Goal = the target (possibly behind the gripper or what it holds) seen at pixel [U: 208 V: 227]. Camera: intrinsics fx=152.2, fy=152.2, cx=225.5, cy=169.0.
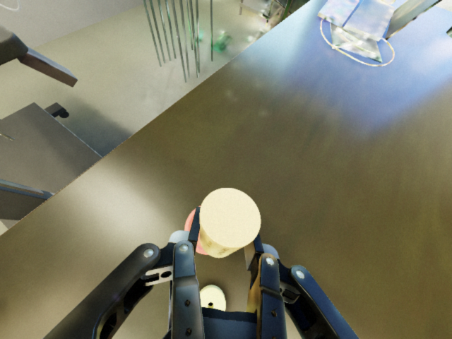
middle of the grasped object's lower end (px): (218, 236)
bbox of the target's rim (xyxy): [188, 207, 228, 250]
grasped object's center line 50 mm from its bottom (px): (230, 215)
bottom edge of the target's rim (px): (207, 250)
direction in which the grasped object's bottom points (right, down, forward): [-0.22, 0.64, 0.73]
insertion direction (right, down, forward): [-0.10, 0.39, 0.91]
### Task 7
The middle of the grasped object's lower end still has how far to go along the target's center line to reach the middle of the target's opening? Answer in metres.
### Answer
Can't tell exactly from nearly end-on: roughly 0.0150 to 0.0340 m. A side view would settle it.
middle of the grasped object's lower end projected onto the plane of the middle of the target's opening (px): (217, 236)
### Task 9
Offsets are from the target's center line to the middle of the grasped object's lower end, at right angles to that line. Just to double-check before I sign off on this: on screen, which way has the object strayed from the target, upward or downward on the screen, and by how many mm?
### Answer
Downward, 9.0 mm
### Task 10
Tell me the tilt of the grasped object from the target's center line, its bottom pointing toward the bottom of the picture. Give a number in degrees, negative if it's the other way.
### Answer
18
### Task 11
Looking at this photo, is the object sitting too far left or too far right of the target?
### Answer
It's sitting too far right.
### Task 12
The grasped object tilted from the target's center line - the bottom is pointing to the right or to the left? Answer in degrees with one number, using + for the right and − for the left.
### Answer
-7
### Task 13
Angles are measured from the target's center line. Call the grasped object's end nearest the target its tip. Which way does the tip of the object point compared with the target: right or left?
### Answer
Left
